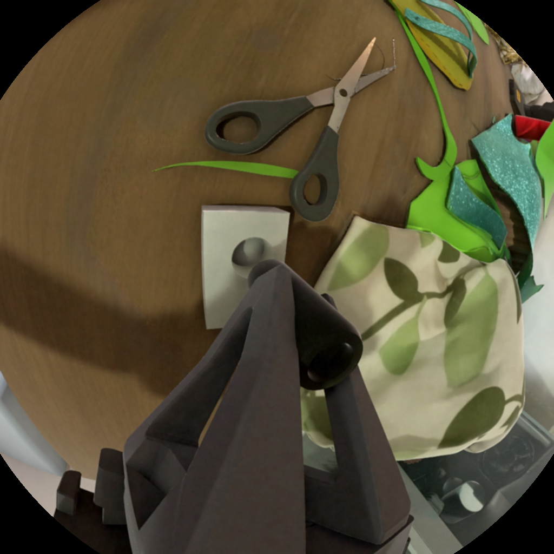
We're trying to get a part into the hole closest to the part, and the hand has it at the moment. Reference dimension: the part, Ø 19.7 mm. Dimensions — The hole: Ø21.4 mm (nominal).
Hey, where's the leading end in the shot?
(268, 280)
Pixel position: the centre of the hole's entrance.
(253, 258)
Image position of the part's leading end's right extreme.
(290, 277)
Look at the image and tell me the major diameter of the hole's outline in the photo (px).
44 px
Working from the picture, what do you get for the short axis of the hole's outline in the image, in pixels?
40 px
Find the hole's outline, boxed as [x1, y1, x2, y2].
[231, 237, 274, 278]
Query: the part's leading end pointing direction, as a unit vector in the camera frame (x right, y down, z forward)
[-0.30, -0.34, 0.89]
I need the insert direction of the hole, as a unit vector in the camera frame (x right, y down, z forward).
[-0.33, -0.40, 0.86]
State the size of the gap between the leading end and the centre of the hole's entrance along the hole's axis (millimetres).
16 mm
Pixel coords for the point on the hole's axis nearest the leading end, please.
(262, 271)
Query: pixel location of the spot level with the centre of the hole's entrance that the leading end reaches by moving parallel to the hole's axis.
(258, 266)
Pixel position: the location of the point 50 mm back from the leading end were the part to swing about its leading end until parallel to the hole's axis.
(328, 360)
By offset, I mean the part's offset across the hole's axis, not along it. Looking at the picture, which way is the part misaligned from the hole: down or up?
Down
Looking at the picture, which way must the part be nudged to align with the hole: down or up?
Up
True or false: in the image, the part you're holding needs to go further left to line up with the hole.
True
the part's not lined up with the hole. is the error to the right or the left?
to the right
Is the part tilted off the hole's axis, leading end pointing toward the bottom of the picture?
Yes
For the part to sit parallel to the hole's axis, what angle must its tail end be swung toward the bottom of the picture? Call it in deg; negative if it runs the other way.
4
